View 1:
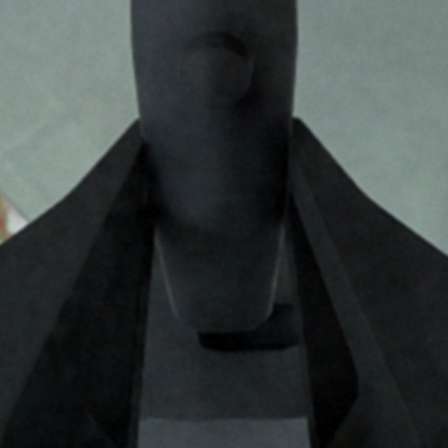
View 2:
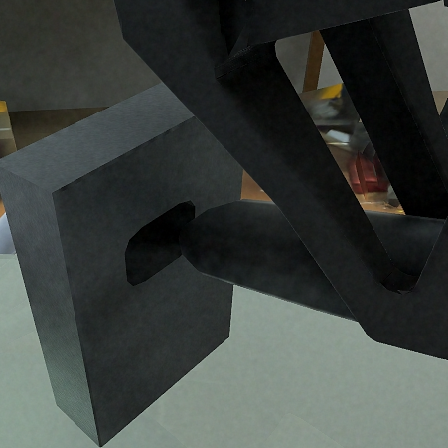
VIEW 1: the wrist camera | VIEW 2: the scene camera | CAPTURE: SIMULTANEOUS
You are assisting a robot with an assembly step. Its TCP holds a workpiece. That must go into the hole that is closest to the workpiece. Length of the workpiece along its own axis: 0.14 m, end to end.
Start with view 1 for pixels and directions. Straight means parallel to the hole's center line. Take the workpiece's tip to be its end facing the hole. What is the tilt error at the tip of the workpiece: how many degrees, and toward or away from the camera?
14° away from the camera
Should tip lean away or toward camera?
toward
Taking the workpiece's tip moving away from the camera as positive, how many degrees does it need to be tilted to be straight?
-14°
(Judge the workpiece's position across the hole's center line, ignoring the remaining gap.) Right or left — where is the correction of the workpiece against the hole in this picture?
Right
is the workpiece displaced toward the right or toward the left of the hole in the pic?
toward the left
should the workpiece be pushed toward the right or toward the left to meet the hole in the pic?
toward the right
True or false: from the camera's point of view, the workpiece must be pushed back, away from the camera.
True
